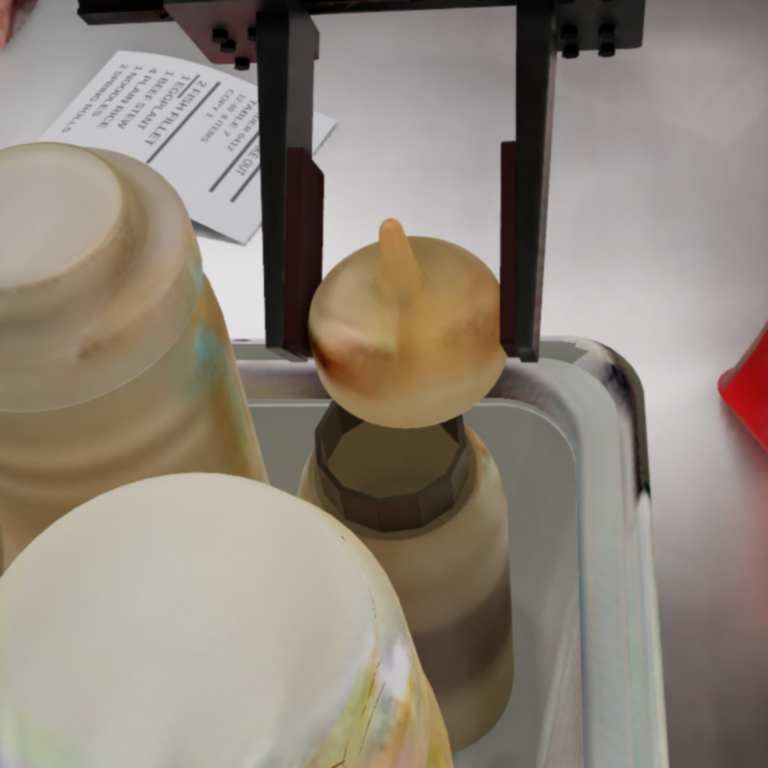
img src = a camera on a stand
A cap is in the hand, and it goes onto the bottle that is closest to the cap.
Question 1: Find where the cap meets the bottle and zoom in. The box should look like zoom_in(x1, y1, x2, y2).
zoom_in(210, 150, 680, 620)
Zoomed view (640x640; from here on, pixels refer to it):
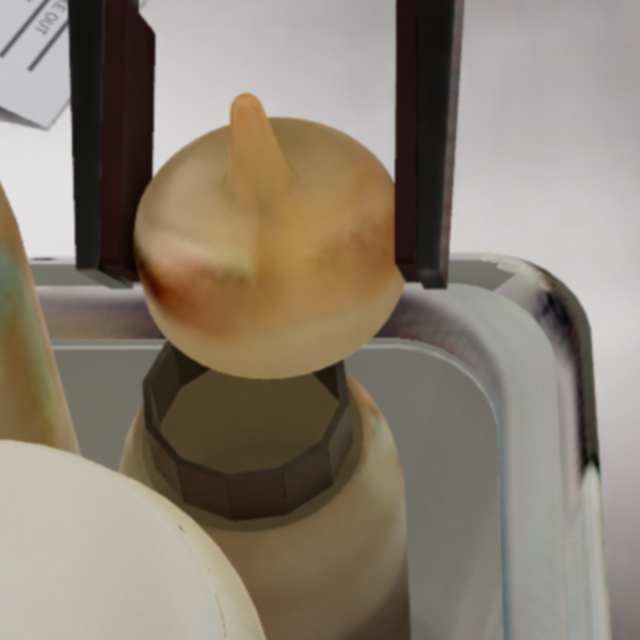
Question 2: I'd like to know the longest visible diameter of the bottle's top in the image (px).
207 px
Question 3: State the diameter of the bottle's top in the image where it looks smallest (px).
169 px
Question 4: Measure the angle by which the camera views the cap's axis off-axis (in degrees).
37°
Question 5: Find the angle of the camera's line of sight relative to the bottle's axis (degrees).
35°
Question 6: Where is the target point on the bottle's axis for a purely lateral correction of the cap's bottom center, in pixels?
[227, 277]
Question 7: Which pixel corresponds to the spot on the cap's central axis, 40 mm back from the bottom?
[246, 106]
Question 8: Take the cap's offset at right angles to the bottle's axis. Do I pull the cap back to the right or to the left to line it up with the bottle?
left
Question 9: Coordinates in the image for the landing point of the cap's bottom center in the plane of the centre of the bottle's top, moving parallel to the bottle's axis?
[288, 385]
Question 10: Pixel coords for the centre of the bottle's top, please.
[244, 391]
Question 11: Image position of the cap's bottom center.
[275, 271]
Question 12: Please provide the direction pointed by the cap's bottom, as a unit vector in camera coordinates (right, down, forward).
[0.12, 0.57, 0.81]
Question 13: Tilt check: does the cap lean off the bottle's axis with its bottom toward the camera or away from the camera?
Away
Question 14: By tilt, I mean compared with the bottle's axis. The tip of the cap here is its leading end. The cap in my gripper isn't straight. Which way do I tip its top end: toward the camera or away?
Away from the camera.
